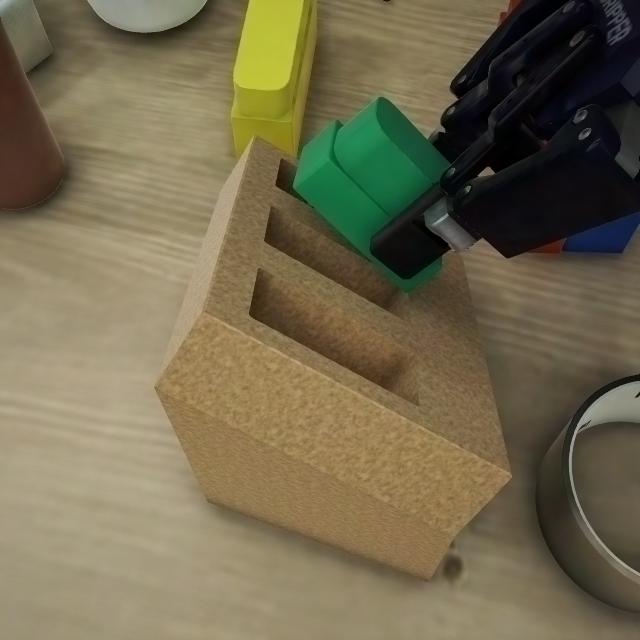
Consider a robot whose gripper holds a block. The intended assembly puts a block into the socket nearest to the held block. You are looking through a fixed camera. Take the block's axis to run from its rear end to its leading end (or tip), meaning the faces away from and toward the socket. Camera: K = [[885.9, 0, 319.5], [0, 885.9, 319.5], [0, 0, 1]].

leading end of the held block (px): (354, 220)
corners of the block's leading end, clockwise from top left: (303, 146), (409, 248), (406, 294), (291, 187)
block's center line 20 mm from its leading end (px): (393, 191)
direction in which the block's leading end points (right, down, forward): [-0.71, 0.49, 0.51]
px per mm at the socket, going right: 2.6
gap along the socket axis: 12.0 mm
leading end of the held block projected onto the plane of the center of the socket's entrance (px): (338, 243)

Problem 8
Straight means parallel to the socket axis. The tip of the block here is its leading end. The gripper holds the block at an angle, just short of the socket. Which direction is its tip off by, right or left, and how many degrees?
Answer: Left, 16.4 degrees

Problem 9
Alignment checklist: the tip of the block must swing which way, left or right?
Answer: right

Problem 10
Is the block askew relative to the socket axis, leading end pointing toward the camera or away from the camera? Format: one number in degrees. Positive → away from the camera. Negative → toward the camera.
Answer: +5.5

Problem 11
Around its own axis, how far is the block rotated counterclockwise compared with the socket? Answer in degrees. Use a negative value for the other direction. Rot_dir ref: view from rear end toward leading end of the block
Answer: +1.5

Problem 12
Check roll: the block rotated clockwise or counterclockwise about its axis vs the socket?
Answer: counterclockwise

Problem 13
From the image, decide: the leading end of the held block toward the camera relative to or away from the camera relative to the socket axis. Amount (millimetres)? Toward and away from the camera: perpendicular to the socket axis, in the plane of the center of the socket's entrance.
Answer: 15.2 mm away
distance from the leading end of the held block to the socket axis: 16.0 mm
